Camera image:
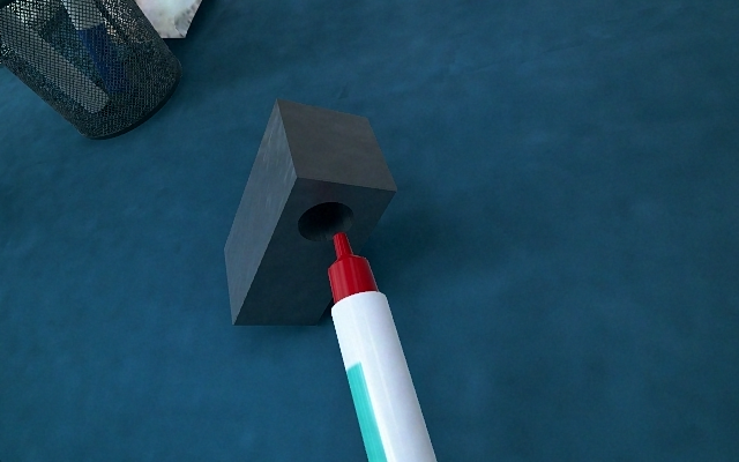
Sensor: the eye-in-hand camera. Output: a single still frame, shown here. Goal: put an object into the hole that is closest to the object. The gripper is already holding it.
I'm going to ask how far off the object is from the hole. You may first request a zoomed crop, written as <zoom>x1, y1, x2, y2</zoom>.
<zoom>190, 130, 510, 450</zoom>
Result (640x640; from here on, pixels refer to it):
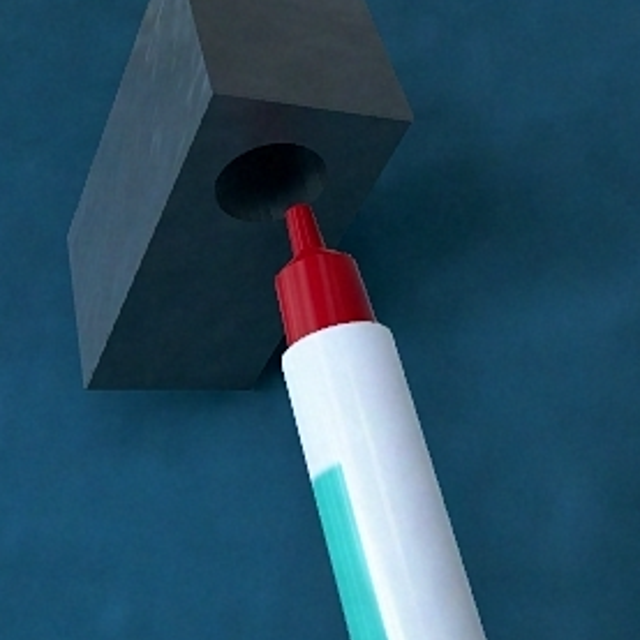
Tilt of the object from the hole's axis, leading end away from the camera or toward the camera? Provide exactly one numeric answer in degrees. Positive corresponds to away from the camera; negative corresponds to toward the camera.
-11
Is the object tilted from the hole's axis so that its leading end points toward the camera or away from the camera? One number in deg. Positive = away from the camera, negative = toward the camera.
-11
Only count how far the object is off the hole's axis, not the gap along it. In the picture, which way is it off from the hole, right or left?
right
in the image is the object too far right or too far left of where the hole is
too far right
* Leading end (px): (298, 210)
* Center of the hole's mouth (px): (271, 184)
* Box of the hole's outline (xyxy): [214, 143, 327, 222]
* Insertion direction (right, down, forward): [-0.26, -0.74, 0.62]
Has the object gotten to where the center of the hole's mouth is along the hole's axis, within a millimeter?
No
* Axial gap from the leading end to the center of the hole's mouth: 6.5 mm
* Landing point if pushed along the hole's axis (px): (289, 179)
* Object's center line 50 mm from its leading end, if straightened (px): (387, 508)
